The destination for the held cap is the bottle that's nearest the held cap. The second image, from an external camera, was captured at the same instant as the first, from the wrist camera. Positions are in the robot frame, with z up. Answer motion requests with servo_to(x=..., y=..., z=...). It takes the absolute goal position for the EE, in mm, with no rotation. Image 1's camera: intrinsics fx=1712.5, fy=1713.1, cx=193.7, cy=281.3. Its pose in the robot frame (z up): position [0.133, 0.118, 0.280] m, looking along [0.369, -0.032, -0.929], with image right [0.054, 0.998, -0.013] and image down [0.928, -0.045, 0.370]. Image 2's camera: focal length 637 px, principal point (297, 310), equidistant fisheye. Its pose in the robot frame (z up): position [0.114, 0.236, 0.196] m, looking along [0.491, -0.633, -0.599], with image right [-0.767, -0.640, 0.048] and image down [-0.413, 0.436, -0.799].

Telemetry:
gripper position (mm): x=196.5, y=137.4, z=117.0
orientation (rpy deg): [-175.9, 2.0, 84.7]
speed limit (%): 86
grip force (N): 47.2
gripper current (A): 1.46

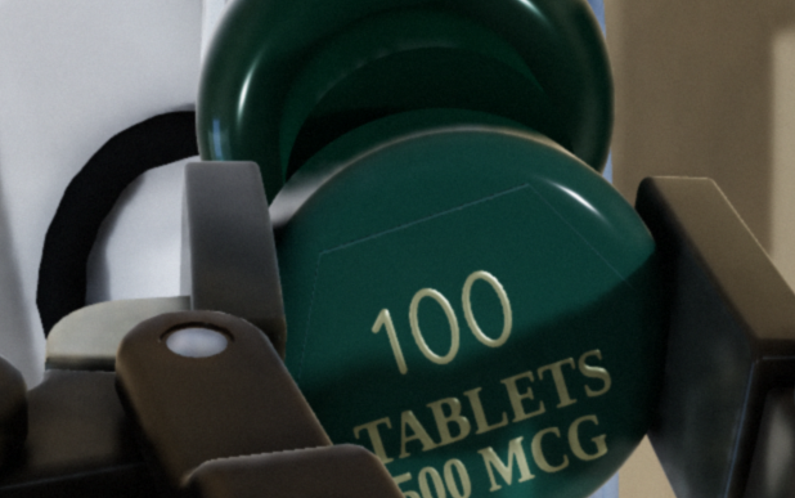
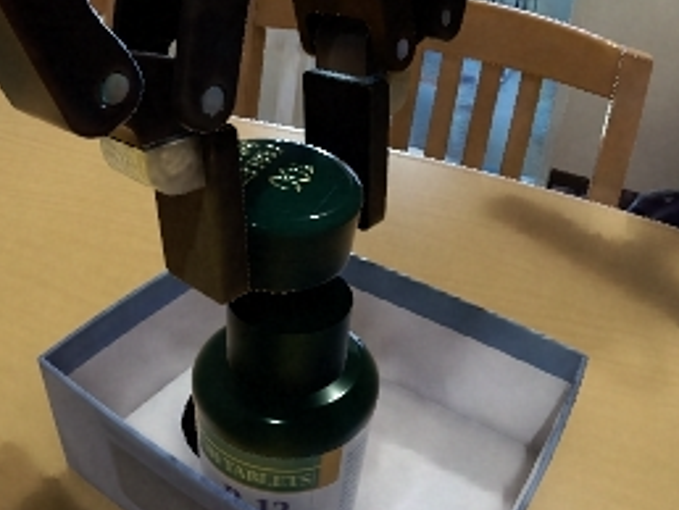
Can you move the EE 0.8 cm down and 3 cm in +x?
servo_to(x=226.5, y=137.4, z=109.0)
